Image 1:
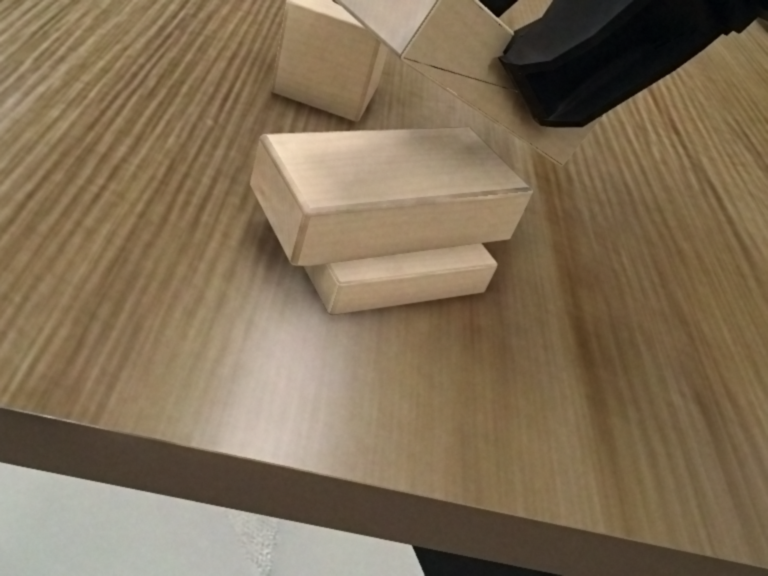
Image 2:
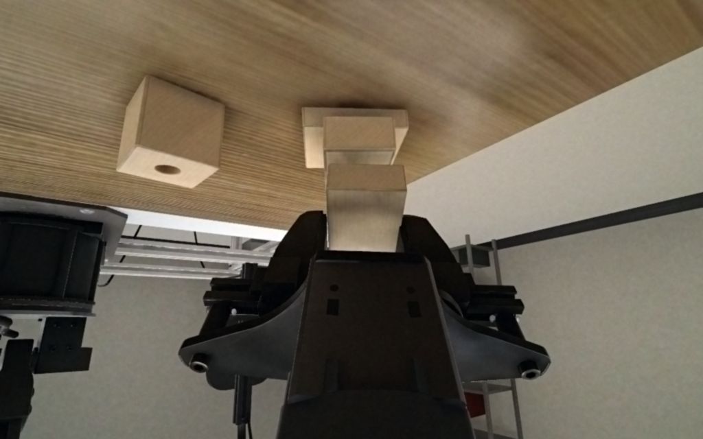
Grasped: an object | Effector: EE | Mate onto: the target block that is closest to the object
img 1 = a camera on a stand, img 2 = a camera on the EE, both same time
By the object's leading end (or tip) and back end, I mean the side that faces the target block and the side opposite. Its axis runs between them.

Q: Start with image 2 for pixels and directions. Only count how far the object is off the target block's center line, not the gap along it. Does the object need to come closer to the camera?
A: No.

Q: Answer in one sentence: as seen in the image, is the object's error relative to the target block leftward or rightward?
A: Its error is rightward.

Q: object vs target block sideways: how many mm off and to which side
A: 3 mm, right

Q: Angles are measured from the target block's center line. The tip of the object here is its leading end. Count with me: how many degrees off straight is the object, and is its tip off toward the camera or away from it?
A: 26 degrees, away from the camera.
